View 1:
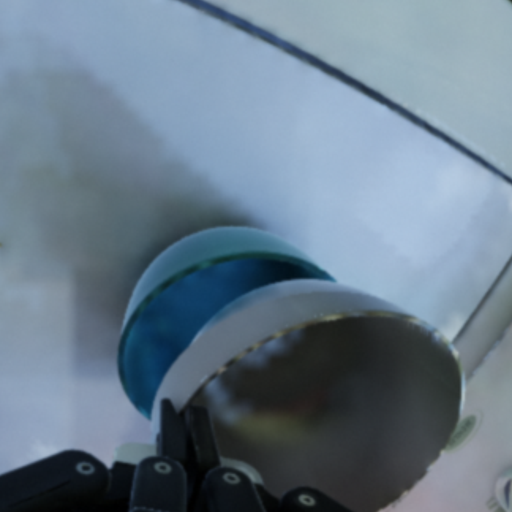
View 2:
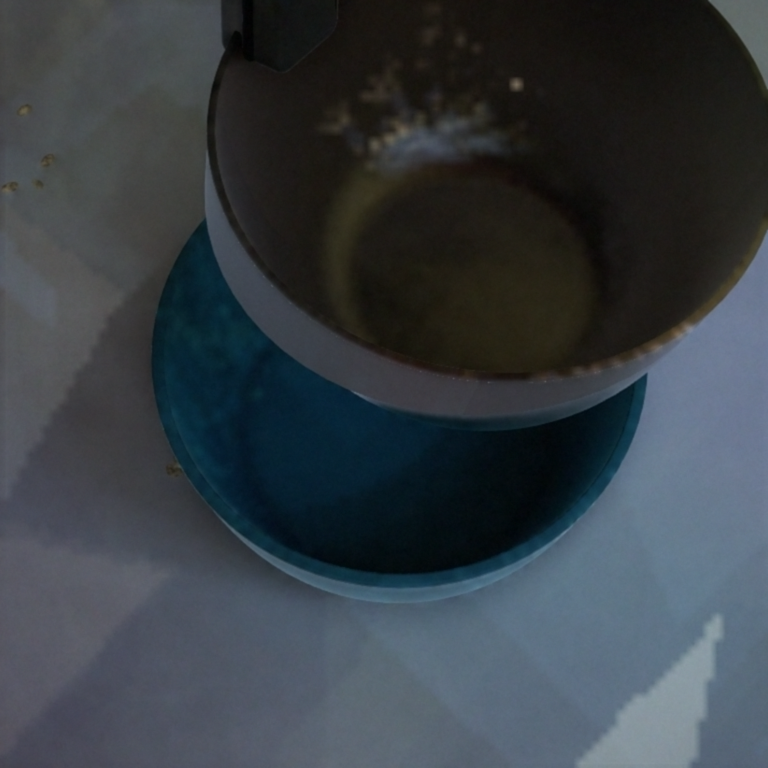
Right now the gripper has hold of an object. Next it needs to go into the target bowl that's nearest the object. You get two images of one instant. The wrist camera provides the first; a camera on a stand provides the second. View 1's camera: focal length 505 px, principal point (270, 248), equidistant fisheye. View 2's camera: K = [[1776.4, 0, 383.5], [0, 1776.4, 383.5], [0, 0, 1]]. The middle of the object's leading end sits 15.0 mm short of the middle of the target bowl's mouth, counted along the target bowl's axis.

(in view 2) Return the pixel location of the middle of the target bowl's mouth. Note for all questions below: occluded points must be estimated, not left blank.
(399, 346)
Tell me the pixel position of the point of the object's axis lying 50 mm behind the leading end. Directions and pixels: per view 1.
(316, 432)
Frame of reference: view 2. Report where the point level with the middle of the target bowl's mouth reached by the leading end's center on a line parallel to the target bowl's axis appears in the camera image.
(466, 310)
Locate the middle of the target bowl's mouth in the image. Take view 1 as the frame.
(241, 360)
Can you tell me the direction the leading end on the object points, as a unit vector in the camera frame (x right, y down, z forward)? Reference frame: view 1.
[-0.27, -0.39, 0.88]
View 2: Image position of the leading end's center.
(468, 283)
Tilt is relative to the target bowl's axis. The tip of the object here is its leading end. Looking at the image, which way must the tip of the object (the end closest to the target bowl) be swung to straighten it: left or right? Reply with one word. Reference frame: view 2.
right
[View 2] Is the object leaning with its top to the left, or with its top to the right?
Top to the right
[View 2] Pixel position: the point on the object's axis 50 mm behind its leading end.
(489, 157)
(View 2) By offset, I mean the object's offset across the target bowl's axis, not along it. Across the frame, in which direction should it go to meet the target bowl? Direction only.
left
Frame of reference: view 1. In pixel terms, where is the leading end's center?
(277, 356)
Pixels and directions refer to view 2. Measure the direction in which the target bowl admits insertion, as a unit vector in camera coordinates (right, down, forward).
[0.00, 0.39, 0.92]
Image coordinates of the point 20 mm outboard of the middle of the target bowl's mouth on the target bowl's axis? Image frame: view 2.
(400, 311)
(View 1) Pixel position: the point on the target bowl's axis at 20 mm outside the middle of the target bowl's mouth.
(251, 389)
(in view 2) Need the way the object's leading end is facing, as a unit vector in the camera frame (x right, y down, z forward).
[-0.05, 0.47, 0.88]
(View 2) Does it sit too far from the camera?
Yes.
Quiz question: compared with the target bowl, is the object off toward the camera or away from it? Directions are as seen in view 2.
Away from it
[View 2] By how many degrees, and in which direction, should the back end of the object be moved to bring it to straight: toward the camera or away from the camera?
5.5°, toward the camera
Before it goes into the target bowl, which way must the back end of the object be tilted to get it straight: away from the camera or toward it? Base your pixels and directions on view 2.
The back end must be tilted 5.5° toward the camera.
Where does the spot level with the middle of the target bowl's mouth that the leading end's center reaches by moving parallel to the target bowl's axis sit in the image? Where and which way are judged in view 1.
(268, 335)
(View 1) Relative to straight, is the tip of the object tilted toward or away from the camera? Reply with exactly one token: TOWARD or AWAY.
AWAY
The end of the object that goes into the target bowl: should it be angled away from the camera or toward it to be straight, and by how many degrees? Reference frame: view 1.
Toward the camera, 5.3°
